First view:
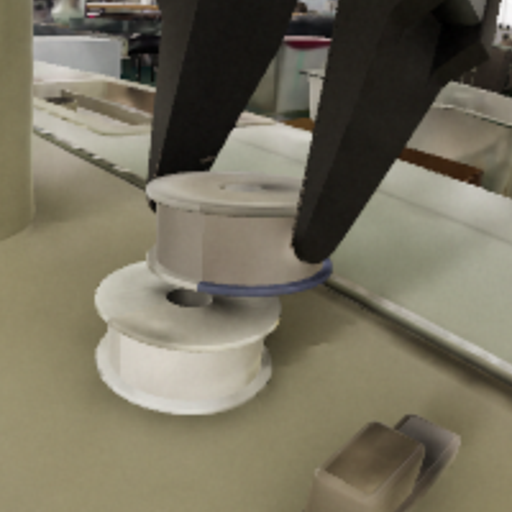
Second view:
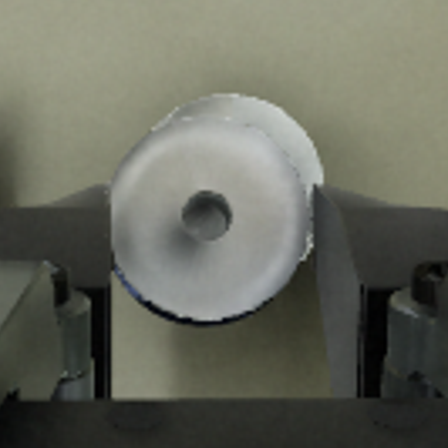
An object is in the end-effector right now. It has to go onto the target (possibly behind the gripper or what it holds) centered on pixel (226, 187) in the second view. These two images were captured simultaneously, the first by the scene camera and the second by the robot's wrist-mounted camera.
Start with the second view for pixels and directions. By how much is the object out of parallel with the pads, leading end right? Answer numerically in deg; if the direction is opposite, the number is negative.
0

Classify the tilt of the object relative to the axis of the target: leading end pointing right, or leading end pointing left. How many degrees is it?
6 degrees left

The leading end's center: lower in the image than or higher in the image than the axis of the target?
lower

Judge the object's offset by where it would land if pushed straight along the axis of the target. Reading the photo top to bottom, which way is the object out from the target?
Toward the bottom
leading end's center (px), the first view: (239, 263)
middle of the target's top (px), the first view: (189, 295)
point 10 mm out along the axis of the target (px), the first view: (194, 227)
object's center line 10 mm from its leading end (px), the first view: (242, 192)
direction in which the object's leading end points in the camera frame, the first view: [-0.03, 0.95, 0.30]
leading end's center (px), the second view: (203, 228)
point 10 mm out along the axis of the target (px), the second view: (223, 172)
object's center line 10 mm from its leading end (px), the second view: (206, 217)
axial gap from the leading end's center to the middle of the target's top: 4.3 mm
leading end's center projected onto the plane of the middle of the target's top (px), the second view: (205, 234)
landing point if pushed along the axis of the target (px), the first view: (236, 291)
